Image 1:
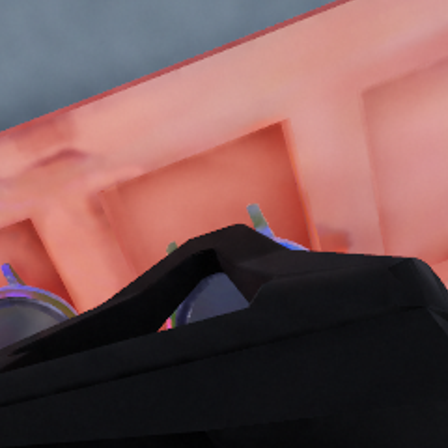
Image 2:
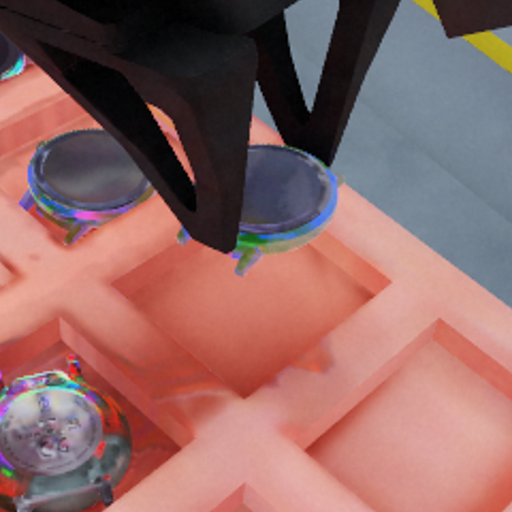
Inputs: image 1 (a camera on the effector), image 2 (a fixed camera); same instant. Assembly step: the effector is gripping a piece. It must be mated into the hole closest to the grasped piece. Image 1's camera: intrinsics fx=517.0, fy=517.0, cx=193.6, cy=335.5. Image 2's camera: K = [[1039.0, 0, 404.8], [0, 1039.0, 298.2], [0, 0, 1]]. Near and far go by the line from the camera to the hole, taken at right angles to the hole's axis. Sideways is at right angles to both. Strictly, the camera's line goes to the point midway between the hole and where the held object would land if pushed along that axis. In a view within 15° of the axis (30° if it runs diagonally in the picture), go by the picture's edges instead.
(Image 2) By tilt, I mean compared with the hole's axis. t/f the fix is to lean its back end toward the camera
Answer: true

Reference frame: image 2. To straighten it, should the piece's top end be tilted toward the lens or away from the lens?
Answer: Toward the lens, 3 degrees.

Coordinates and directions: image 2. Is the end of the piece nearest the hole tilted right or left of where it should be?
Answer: right
